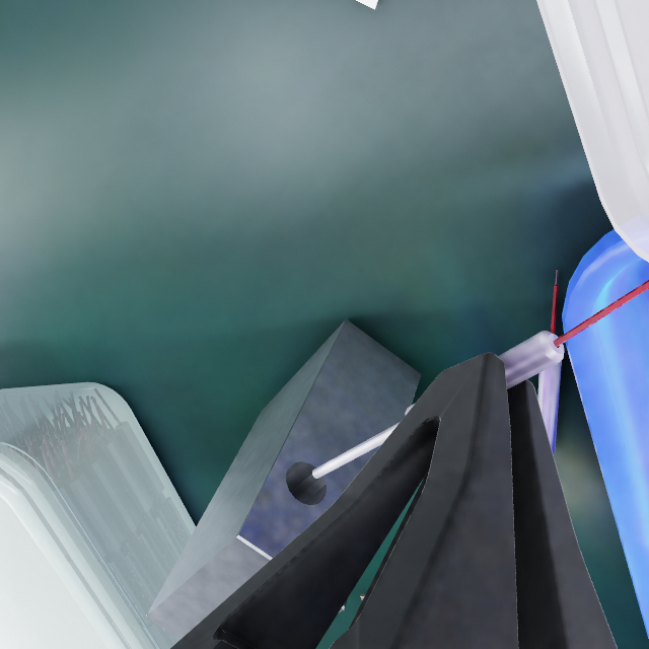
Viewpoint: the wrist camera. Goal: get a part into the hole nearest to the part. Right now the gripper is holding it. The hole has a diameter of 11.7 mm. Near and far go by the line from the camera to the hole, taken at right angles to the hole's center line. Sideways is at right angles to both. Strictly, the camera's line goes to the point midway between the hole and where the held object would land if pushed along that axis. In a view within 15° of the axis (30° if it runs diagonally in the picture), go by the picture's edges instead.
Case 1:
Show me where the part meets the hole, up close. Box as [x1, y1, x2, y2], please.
[230, 380, 400, 550]
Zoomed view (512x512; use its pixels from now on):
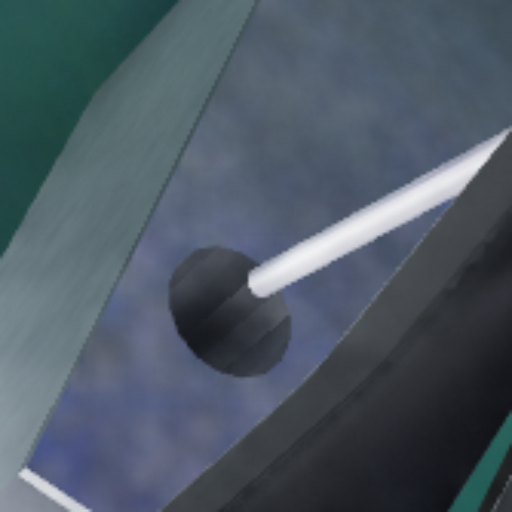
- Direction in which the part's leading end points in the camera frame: [-0.57, 0.45, 0.69]
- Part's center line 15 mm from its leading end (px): x=370, y=222
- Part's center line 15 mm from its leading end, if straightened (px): x=357, y=197
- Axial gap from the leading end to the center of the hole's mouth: 9.8 mm

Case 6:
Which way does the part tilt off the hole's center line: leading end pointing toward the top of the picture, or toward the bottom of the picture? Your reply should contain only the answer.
Up

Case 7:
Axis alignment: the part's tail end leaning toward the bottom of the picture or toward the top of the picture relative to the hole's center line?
Down
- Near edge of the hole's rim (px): x=187, y=347
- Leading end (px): x=257, y=284
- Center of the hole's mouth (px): x=230, y=310
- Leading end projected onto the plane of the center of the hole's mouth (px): x=197, y=336

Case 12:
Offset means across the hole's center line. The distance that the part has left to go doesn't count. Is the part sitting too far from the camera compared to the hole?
No

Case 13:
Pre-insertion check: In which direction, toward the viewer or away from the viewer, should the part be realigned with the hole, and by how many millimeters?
Away from the viewer, 4.5 mm
